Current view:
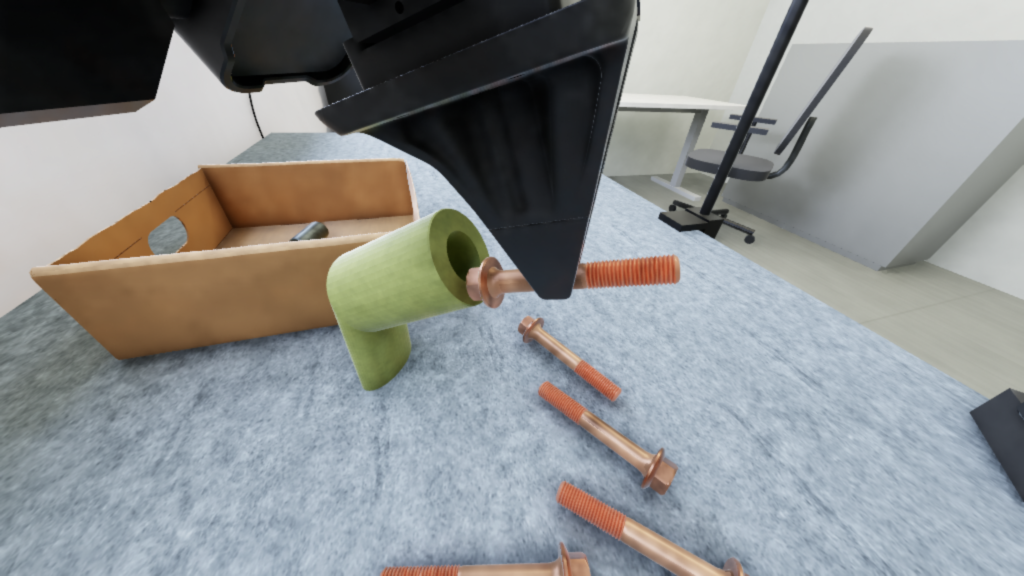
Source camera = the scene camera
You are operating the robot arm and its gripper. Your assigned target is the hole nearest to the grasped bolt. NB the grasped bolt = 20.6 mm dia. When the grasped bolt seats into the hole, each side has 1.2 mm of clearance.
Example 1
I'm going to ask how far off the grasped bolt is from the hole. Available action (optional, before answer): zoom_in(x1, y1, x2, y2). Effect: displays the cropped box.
zoom_in(400, 130, 730, 460)
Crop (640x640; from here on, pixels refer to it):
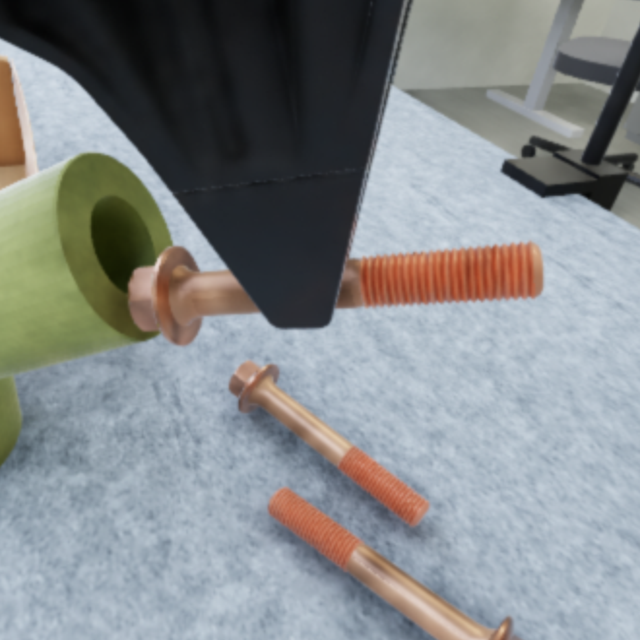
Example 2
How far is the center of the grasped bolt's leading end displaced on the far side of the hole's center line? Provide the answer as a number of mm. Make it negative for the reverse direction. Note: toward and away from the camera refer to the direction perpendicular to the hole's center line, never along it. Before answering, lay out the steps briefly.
Leading end at (144, 298), hole at (125, 245)
Gap along the axis ≈ 4.1 mm
Pushed straight in, it lands at (128, 303)
Its miss has a component of 15.4 px to the near side
Scale that way ≈ 2.59 px/mm
Offset = 15.4 / 2.59 = 5.9 mm
Answer: -5.9
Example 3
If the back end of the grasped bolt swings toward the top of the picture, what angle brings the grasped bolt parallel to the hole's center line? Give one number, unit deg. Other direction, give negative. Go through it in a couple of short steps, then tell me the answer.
Leading end at (144, 298)
50 mm back along its center line: (387, 280)
If it were straight, that would be at (377, 228)
The difference has a component of 52.8 px toward the bottom of the picture
At about 5.7 px/mm, that's 52.8 / 5.7 = 9.3 mm
Its back end leans asin(9.3 / 50) = 11° that way, so its leading end points toward the top of the picture
Answer: 11
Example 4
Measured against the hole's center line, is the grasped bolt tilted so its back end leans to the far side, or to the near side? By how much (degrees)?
0 degrees
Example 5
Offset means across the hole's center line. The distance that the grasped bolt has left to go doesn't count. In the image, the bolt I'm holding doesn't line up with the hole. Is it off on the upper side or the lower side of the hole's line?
lower
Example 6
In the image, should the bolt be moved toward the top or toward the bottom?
Top
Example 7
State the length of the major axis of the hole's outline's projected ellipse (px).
106
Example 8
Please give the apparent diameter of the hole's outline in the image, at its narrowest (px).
57
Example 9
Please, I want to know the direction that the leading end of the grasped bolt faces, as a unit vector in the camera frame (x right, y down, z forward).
[-0.91, 0.06, 0.42]
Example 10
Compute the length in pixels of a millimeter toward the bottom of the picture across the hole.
4.6
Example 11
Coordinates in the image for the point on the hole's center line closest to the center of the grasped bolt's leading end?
(140, 240)
